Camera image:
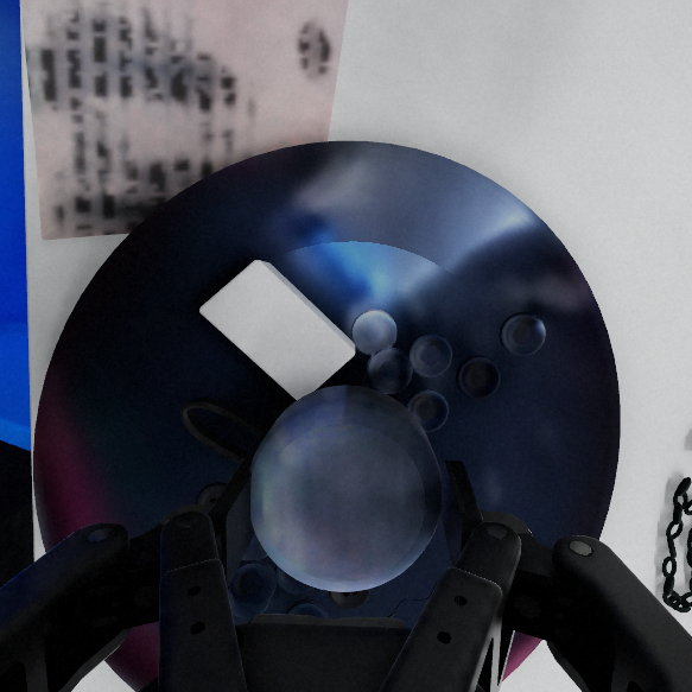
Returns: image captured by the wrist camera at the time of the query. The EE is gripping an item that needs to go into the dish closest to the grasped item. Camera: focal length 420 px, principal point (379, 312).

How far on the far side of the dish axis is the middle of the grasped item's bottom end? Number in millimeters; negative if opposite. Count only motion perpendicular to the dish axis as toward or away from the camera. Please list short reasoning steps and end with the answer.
Leading end at (347, 470), dish at (341, 462)
Gap along the axis ≈ 12.7 mm
Pushed straight in, it lands at (347, 456)
Its miss has a component of 5.4 px towards the camera
Scale that way ≈ 2.4 px/mm
Offset = 5.4 / 2.4 = 2.3 mm
Final answer: -2.3

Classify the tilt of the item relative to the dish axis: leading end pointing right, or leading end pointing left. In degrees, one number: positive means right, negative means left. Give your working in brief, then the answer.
Leading end at (347, 470)
20 mm back along its center line: (342, 497)
If it were straight, that would be at (346, 497)
The difference has a component of 3.8 px left
At about 3.04 px/mm, that's 3.8 / 3.04 = 1.2 mm
Its back end leans asin(1.2 / 20) = 3° that way, so its leading end points right
Final answer: +3

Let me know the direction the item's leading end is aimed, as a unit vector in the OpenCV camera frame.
[0.00, -0.06, 1.00]

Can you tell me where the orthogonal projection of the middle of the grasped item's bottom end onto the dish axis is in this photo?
(340, 476)
